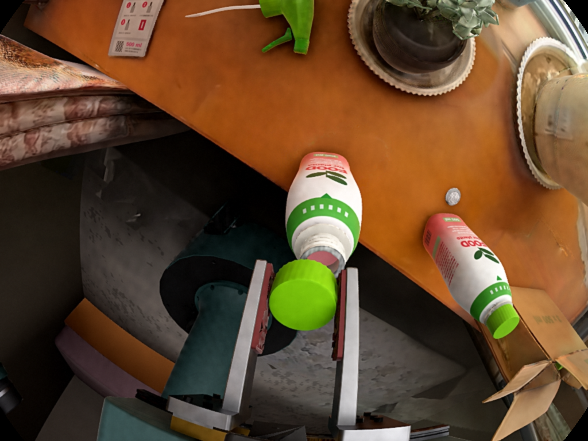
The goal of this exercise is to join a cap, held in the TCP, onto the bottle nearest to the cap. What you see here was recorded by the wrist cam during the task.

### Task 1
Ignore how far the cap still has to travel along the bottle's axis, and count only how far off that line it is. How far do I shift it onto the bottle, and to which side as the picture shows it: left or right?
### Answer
8 mm to the right
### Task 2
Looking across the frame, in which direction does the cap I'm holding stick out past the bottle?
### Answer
To the left.
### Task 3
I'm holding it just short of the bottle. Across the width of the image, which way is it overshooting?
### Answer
To the left.
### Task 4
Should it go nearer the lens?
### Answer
Yes
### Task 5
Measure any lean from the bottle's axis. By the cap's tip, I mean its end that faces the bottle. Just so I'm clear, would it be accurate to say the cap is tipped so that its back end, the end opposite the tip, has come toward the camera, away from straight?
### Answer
Yes
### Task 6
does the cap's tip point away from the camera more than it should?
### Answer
yes
